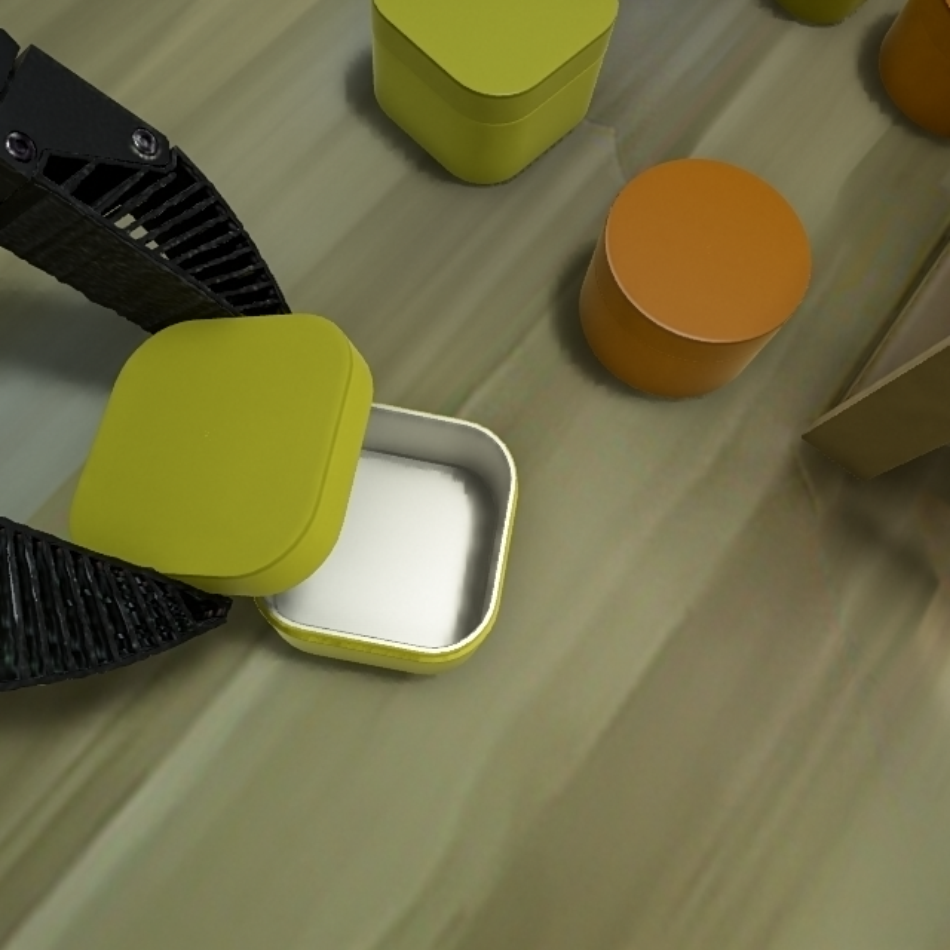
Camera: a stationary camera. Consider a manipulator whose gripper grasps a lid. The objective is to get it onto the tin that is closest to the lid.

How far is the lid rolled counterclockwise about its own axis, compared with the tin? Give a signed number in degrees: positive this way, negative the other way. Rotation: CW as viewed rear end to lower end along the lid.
1

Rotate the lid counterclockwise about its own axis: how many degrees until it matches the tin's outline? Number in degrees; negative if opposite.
-1

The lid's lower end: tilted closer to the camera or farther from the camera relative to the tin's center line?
Closer

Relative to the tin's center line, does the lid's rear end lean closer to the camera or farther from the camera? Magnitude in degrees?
16 degrees farther

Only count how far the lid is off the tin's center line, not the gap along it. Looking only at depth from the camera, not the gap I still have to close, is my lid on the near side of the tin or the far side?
It's on the far side.

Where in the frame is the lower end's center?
(237, 461)

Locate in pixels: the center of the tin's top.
(387, 520)

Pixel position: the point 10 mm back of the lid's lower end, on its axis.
(209, 438)

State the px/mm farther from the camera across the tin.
4.5

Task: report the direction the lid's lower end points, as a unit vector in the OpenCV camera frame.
[0.32, 0.43, 0.84]

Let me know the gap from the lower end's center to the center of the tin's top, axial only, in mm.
15.1

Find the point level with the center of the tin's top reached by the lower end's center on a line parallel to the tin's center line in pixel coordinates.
(248, 484)

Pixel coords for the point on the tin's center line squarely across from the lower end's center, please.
(387, 500)

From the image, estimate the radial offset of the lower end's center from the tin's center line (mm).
31.2
